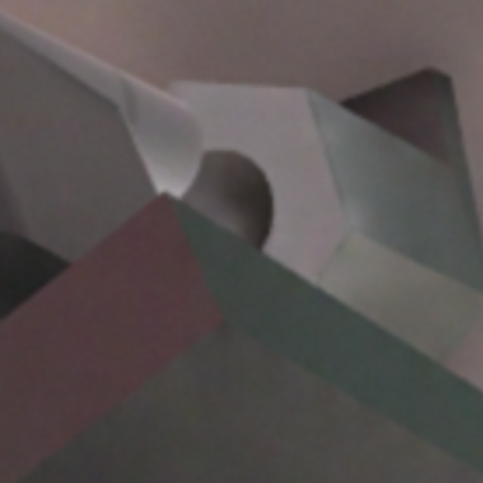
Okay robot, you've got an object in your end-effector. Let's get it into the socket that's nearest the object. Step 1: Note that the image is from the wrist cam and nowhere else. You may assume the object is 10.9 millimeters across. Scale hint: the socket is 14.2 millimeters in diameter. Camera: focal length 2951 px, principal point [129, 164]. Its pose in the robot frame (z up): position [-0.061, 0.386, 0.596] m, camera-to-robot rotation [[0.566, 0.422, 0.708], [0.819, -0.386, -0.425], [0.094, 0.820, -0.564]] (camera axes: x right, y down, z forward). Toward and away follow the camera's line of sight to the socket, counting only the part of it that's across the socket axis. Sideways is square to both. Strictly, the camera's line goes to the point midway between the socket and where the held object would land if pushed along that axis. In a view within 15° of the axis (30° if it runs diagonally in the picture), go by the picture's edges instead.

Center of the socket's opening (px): [211, 218]
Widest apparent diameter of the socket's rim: 142 px
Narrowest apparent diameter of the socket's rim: 117 px
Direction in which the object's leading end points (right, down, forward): [0.53, 0.24, 0.81]
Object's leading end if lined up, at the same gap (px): [81, 159]
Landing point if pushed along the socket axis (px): [283, 215]

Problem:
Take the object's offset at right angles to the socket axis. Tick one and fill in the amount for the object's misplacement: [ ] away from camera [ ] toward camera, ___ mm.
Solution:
Toward camera, 7.6 mm

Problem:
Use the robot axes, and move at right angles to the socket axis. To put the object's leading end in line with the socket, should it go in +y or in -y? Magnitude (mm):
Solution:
-y, 7.7 mm

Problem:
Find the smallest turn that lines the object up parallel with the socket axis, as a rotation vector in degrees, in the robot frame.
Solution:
[0, 0, 0]

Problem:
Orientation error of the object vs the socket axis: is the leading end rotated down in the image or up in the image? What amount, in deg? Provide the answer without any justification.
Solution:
0.0 degrees

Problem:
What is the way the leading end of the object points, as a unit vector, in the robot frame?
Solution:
[0.98, -0.01, -0.21]

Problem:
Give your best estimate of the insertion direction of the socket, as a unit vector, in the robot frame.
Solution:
[0.98, 0.00, -0.20]
